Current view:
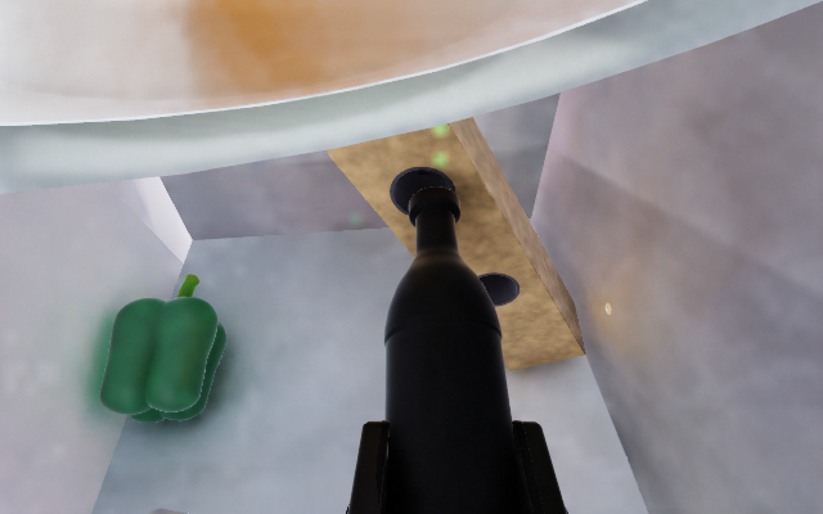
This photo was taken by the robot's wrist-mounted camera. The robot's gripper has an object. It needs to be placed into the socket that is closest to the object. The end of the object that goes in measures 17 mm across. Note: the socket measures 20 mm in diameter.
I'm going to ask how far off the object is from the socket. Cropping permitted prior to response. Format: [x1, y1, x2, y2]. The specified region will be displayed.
[270, 80, 590, 400]
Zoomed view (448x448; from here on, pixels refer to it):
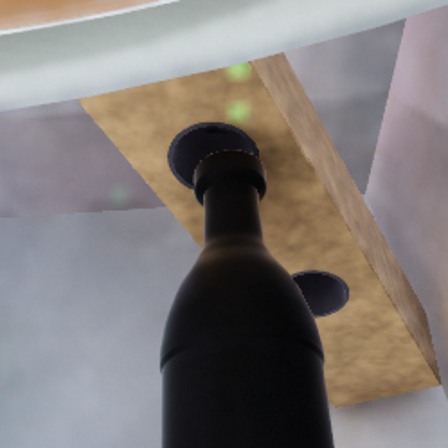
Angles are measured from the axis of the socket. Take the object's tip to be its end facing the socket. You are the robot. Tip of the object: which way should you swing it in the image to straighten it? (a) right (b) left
a
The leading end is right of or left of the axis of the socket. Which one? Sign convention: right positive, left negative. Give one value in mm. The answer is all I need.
4.0
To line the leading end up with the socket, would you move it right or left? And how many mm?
4.0 mm left
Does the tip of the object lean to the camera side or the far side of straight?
It leans to the camera side, by 9°.
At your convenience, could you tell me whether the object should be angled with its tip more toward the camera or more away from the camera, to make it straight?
Away
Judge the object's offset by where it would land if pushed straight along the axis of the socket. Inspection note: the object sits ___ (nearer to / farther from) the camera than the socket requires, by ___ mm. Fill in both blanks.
Nearer to, 1.2 mm
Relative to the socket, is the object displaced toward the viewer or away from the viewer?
Toward the viewer
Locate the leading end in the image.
[229, 171]
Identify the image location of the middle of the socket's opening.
[213, 160]
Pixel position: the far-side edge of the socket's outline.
[211, 190]
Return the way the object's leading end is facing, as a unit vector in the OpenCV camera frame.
[-0.02, -0.83, 0.56]
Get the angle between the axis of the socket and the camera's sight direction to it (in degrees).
39
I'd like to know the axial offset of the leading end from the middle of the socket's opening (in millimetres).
5.3
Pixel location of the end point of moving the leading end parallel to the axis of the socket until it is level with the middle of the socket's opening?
[230, 157]
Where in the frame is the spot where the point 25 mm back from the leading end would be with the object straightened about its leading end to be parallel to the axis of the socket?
[224, 247]
